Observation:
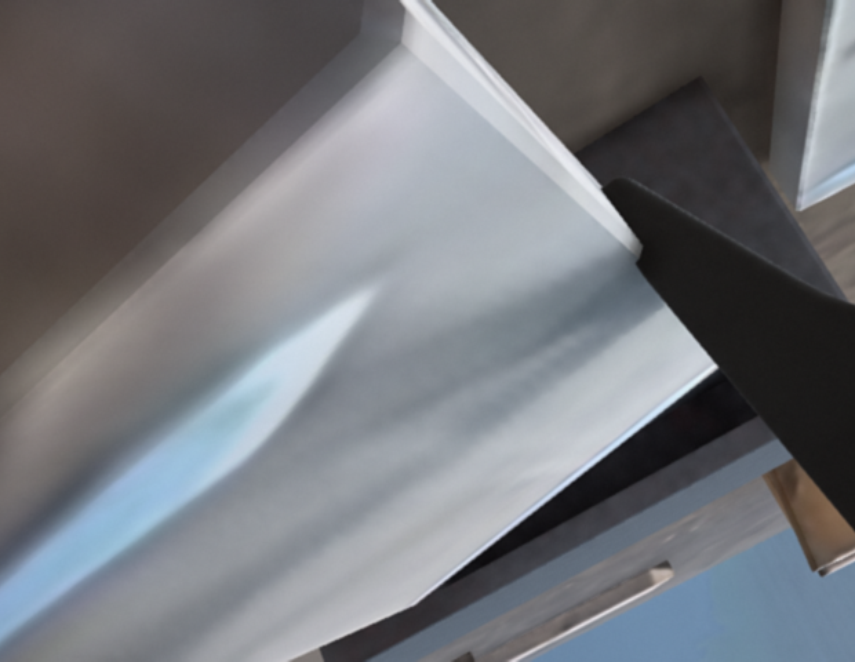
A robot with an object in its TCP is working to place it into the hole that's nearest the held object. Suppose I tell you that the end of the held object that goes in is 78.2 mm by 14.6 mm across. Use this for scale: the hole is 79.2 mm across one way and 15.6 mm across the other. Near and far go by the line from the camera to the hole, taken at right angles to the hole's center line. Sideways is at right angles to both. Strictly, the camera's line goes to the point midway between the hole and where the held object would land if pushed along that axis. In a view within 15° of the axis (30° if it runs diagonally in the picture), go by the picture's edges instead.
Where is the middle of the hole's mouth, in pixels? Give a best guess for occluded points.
[595, 458]
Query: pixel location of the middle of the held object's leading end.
[547, 451]
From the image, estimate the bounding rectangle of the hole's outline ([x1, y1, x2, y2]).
[407, 320, 802, 591]
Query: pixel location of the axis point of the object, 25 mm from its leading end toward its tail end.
[507, 455]
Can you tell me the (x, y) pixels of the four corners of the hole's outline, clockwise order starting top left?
[407, 519], [758, 320], [802, 391], [438, 591]
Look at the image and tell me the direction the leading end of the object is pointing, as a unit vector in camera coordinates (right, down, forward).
[0.29, 0.08, 0.95]
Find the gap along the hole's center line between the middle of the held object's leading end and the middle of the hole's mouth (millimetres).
11
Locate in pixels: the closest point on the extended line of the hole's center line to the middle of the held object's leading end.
[580, 451]
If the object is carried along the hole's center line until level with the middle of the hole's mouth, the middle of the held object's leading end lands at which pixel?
[564, 458]
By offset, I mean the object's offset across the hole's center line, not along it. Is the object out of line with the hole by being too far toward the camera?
No
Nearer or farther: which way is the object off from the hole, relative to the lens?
Farther
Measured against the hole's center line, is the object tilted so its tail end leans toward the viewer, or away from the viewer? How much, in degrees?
5° toward
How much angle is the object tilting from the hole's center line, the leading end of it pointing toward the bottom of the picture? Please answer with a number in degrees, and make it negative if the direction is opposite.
-7
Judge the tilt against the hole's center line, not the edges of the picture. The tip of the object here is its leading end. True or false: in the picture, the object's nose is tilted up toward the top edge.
True
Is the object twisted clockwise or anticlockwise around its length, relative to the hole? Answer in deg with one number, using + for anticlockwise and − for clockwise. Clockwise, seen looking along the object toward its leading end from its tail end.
8
